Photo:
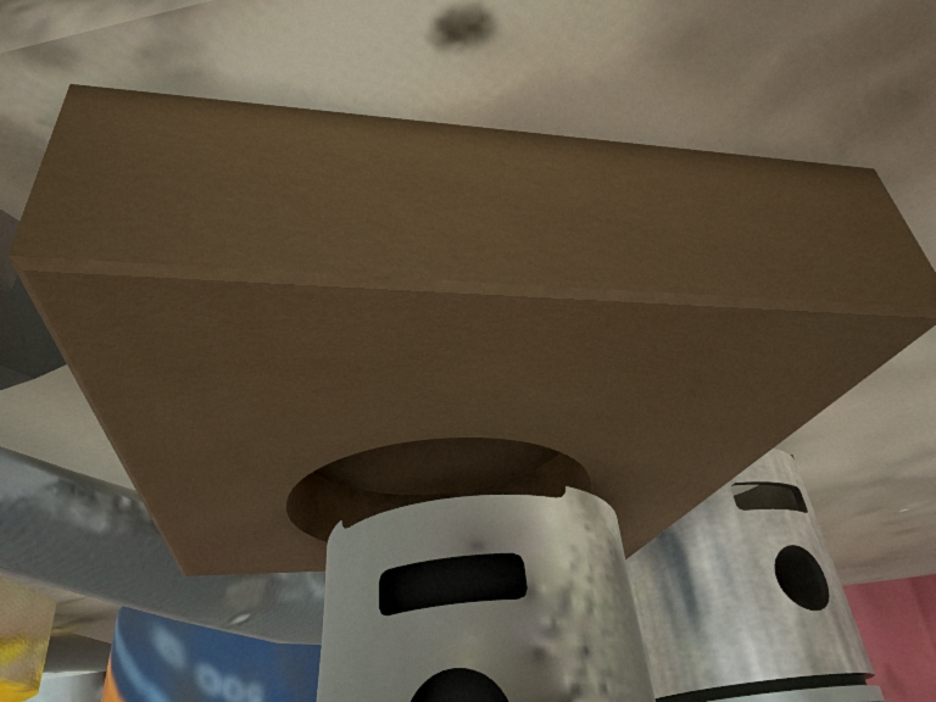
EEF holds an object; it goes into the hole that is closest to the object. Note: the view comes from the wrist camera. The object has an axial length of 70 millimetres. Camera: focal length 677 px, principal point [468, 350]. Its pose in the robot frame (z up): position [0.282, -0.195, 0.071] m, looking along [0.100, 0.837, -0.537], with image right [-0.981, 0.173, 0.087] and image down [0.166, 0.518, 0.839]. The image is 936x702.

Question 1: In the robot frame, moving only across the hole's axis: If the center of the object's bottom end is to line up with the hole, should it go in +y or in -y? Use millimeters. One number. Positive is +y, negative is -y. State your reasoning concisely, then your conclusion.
Move right ≈ -5.6 mm, along [-0.99, 0.16, 0.00]
Move away from the camera ≈ -7.3 mm, along [0.16, 0.99, 0.00]
y: -5.6 × 0.16 + -7.3 × 0.99 = -8.1 mm
Final answer: -8.1

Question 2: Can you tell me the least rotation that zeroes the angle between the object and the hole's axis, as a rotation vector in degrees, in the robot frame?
[-1, -1, 0]

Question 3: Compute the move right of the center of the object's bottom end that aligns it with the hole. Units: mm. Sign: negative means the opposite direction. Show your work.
Leading end at [473, 536], hole at [441, 505]
Gap along the axis ≈ 4.2 mm
Pushed straight in, it lands at [471, 516]
Its miss has a component of 28.9 px right
Scale that way ≈ 5.19 px/mm
Offset = 28.9 / 5.19 = 5.6 mm
Final answer: -5.6

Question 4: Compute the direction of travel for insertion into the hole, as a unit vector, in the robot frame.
[0.00, 0.00, -1.00]

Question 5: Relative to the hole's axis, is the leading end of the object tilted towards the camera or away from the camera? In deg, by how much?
0°

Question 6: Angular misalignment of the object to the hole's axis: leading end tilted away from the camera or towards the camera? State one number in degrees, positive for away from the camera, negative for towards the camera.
0

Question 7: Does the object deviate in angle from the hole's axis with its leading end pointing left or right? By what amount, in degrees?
right, 1°

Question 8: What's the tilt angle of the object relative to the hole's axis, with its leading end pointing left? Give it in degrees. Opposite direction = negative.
-1

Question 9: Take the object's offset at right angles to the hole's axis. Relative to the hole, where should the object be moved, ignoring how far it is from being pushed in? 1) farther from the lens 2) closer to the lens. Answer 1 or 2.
2
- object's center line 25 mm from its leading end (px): [483, 678]
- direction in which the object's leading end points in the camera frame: [-0.06, -0.84, 0.54]
